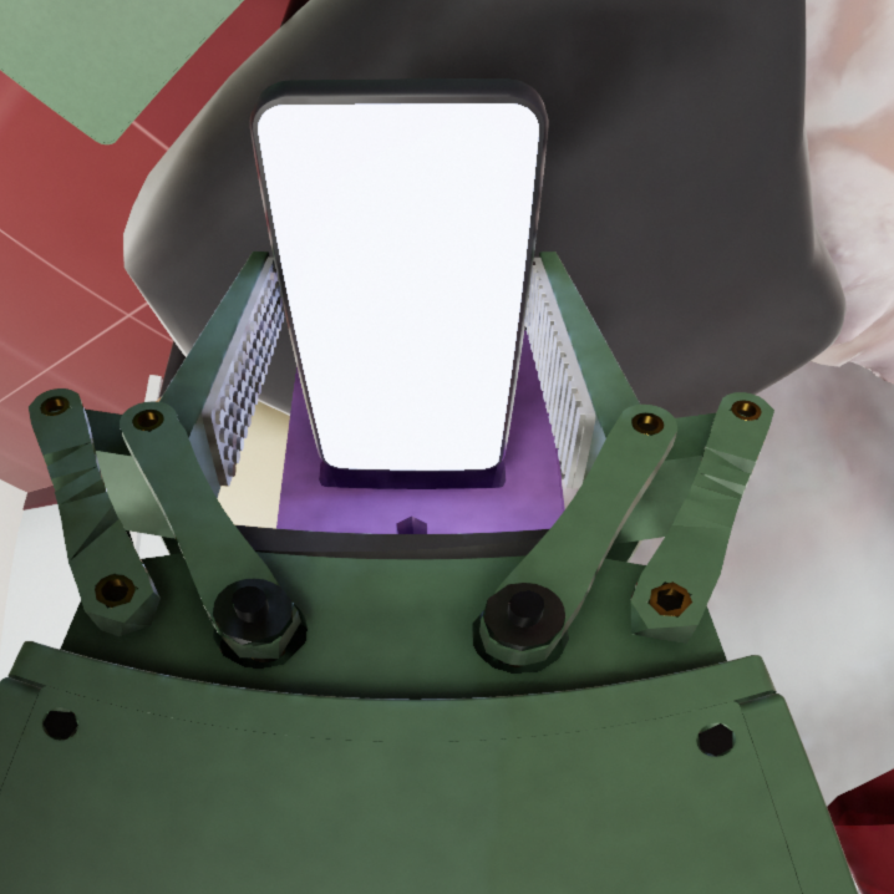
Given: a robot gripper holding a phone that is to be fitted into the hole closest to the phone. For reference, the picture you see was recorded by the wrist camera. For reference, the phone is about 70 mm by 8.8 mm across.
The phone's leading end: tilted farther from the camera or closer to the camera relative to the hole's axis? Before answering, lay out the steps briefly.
Leading end at (412, 464)
50 mm back along its center line: (408, 390)
If it were straight, that would be at (408, 408)
The difference has a component of 18.1 px farther from the camera
At about 2.62 px/mm, that's 18.1 / 2.62 = 6.9 mm
Its back end leans asin(6.9 / 50) = 8° that way, so its leading end points closer to the camera
Answer: closer
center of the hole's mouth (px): (412, 473)
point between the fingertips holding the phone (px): (404, 280)
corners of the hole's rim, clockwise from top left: (321, 456), (504, 457), (506, 487), (318, 486)
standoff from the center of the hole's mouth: 11.4 mm
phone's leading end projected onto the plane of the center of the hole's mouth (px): (412, 474)
